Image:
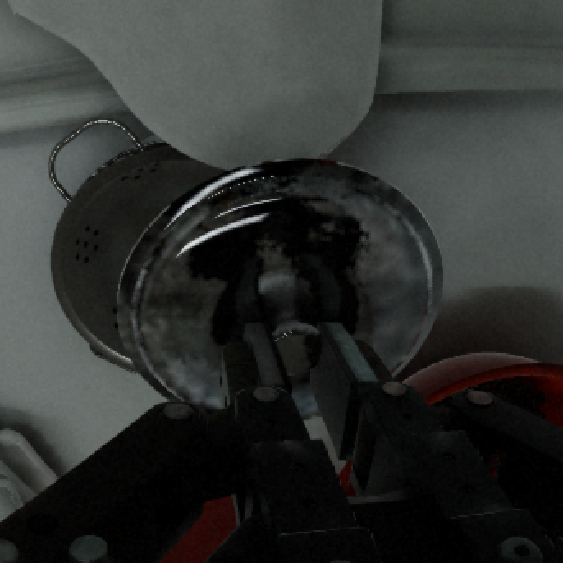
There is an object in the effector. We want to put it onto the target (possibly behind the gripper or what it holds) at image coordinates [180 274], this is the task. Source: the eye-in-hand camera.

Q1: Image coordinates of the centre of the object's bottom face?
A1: [284, 312]

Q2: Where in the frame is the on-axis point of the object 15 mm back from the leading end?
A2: [293, 346]

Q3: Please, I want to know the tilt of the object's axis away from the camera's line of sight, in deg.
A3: 39°

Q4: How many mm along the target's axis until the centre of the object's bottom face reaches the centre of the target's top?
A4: 53 mm

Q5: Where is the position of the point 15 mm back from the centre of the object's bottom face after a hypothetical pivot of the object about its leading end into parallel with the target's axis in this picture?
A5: [291, 341]

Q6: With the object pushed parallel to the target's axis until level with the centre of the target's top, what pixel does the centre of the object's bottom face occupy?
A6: [266, 235]

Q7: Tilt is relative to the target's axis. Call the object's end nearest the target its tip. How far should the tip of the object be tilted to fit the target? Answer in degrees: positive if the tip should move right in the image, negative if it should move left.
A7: +2°

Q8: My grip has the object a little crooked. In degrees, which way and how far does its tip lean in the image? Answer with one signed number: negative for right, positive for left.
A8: 2°

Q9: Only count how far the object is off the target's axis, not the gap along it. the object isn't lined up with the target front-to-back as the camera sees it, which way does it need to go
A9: back, away from the camera

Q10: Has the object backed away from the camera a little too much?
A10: No

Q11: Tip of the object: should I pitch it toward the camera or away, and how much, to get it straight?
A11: Away, 6°

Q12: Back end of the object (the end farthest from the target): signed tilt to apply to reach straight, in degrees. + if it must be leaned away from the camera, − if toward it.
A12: -6°

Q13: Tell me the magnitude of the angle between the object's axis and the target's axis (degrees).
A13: 7°
